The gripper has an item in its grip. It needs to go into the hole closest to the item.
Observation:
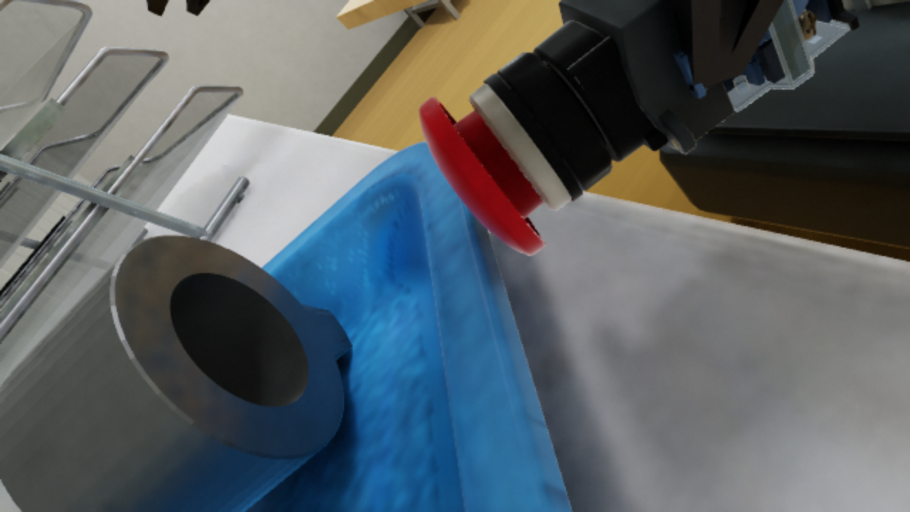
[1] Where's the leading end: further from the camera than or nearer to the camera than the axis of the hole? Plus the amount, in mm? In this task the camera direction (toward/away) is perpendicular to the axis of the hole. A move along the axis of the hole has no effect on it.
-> nearer, 12.1 mm
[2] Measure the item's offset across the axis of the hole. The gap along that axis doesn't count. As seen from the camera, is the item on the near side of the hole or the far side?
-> near
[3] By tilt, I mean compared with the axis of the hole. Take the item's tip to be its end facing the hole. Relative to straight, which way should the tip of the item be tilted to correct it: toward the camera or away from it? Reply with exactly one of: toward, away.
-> away
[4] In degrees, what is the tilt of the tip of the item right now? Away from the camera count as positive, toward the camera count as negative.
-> -3°
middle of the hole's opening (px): (245, 336)
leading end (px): (460, 194)
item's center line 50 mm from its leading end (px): (661, 39)
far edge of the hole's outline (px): (277, 310)
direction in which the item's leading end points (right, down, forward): [-0.79, 0.59, 0.17]
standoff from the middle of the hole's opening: 68.3 mm
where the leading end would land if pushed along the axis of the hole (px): (248, 382)
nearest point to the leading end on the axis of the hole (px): (439, 158)
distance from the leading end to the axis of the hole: 15.1 mm
